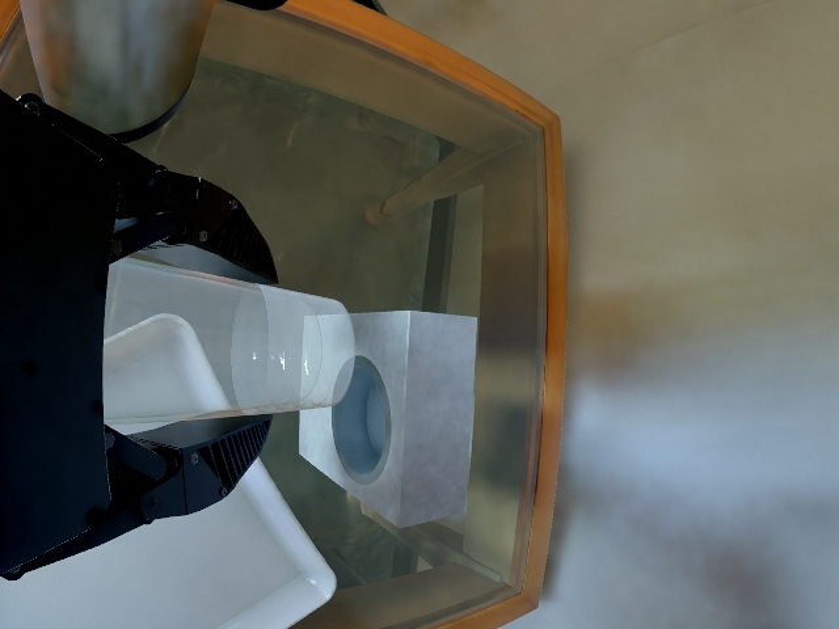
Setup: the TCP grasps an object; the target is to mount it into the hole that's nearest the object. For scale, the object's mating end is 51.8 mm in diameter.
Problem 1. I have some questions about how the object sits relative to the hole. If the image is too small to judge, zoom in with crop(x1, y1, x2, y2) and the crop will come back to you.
crop(170, 219, 580, 629)
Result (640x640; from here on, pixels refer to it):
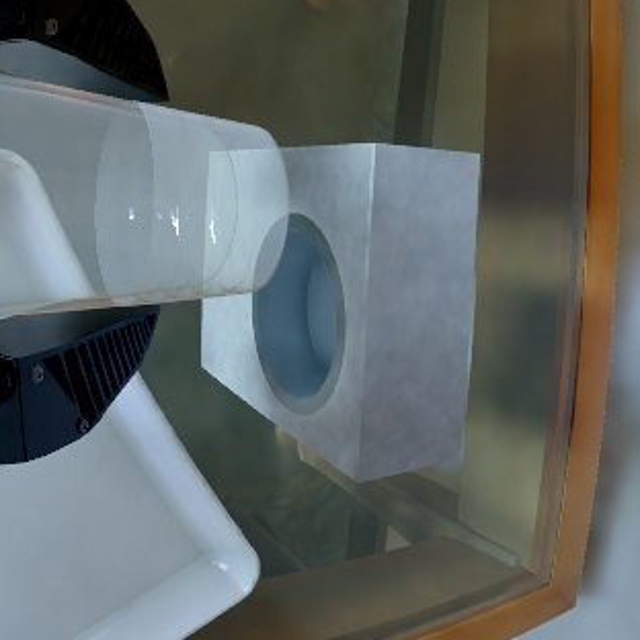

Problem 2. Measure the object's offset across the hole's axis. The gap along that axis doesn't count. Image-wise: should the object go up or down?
Down

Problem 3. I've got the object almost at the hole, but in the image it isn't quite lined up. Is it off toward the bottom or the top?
top

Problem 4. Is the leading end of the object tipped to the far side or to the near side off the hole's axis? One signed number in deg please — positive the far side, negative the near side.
4

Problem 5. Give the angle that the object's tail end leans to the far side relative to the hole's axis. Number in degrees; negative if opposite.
-4

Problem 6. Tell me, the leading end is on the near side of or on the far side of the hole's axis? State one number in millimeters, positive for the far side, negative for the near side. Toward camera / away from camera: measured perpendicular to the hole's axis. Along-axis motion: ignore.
-7.6

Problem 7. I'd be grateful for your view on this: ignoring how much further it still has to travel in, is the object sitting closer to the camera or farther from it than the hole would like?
closer

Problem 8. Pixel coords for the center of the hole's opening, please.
(292, 314)

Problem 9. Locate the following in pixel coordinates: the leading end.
(249, 209)

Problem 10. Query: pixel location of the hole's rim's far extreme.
(257, 309)

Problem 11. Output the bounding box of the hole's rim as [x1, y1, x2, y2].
[257, 229, 336, 399]

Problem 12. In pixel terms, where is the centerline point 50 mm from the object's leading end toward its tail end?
(82, 201)

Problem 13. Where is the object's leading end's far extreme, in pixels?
(214, 214)

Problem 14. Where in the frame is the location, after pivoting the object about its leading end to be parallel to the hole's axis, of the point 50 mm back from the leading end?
(79, 200)

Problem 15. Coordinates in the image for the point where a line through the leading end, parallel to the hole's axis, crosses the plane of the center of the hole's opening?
(302, 211)

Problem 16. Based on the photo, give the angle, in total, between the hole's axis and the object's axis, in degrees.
4°
